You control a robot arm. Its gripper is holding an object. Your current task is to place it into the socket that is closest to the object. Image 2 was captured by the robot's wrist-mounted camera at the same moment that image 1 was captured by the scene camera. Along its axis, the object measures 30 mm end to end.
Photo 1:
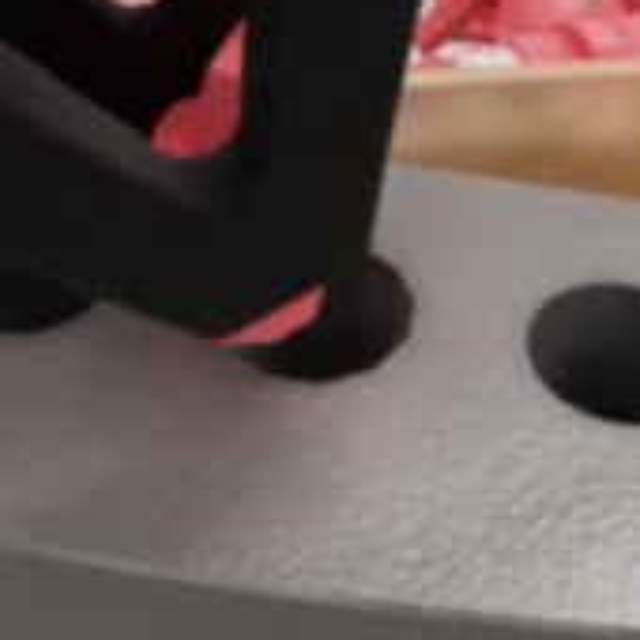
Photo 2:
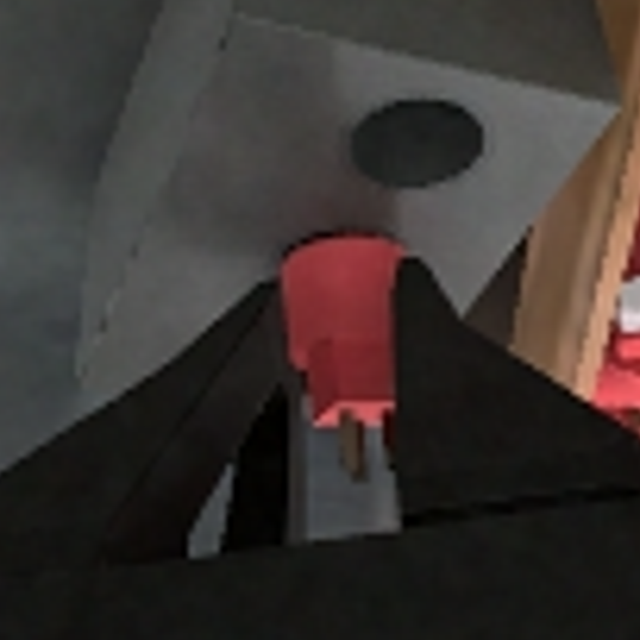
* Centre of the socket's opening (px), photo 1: (315, 306)
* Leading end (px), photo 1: (224, 281)
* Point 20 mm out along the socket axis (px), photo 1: (317, 120)
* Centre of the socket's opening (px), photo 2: (340, 268)
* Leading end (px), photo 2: (343, 257)
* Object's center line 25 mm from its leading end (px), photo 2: (363, 440)
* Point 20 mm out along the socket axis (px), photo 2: (348, 391)
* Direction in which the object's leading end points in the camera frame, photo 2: [-0.10, -0.88, 0.46]
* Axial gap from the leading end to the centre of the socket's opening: 4.1 mm
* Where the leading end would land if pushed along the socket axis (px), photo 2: (341, 233)
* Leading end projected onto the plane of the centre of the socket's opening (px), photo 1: (226, 315)

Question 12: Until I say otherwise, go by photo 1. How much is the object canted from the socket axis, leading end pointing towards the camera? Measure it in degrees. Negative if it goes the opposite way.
4

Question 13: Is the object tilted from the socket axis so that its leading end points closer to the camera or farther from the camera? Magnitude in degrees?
Closer, 4 deg

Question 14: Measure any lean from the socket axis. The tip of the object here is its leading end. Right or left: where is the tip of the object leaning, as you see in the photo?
left

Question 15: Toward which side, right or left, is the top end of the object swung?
right

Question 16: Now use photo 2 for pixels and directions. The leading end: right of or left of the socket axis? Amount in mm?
Right, 0.6 mm

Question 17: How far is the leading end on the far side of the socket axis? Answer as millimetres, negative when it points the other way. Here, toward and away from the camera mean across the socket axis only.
-8.0
